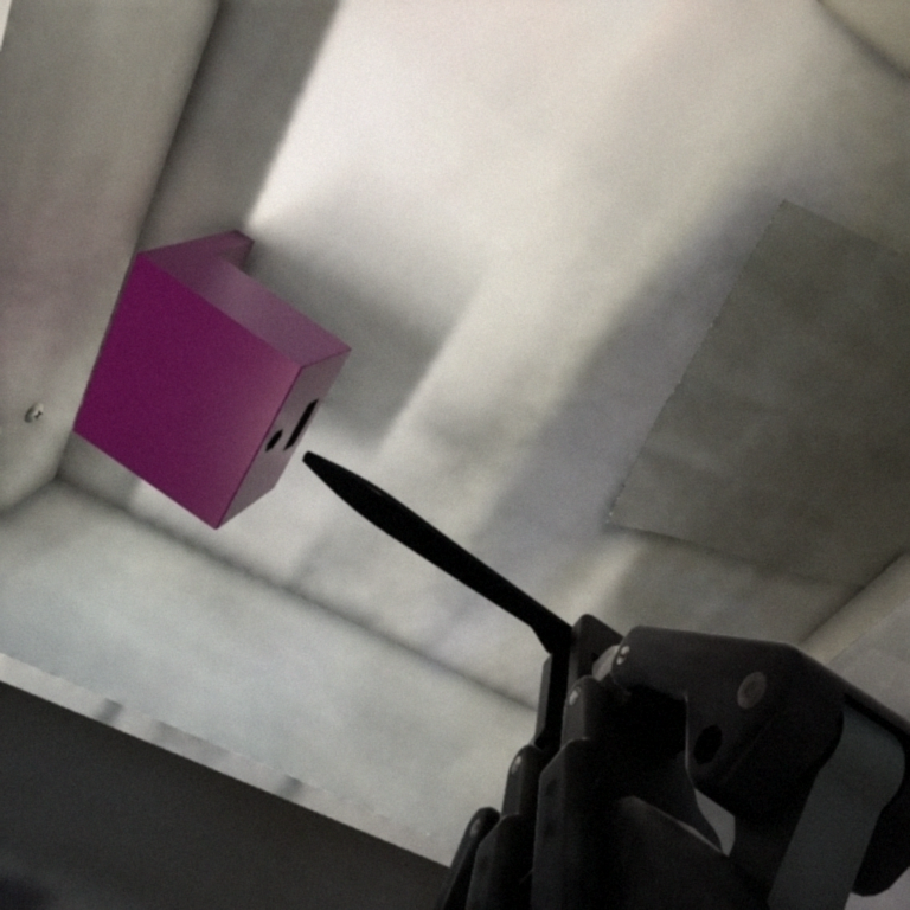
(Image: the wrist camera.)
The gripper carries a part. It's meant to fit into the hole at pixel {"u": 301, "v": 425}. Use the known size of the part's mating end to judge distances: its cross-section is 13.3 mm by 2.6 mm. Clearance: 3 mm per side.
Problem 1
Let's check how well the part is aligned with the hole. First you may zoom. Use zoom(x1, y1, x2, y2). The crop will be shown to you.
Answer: zoom(240, 380, 440, 580)
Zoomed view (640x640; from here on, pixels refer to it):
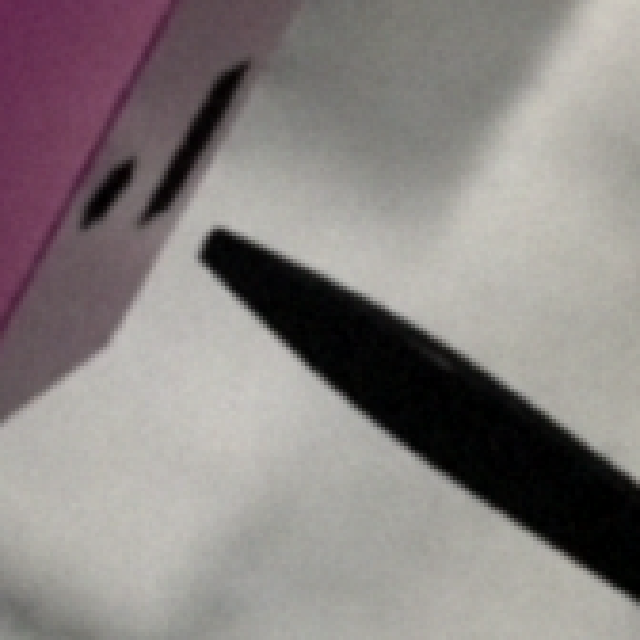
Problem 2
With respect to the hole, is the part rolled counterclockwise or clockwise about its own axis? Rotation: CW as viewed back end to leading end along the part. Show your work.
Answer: Across its leading end, its midline runs from [199, 247] to [213, 235]
Matched to the hole, that would run from [200, 245] to [212, 238]
So it's rolled about 15° counterclockwise
Answer: counterclockwise
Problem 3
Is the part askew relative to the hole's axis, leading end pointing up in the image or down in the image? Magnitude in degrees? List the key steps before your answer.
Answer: Leading end at [206, 241]
30 mm back along its center line: [458, 414]
If it were straight, that would be at [458, 417]
The difference has a component of 2.6 px up in the image
At about 10.39 px/mm, that's 2.6 / 10.39 = 0.3 mm
Its back end leans asin(0.3 / 30) = 1° that way, so its leading end points down in the image
Answer: down, 1 degree
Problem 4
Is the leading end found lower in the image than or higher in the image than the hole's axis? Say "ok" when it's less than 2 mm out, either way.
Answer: lower
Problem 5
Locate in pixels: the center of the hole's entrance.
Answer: [194, 143]
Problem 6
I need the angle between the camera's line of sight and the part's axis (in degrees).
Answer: 75 degrees
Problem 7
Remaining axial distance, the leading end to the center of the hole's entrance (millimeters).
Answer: 6.8 mm
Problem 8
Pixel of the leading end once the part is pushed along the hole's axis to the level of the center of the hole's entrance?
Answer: [149, 201]
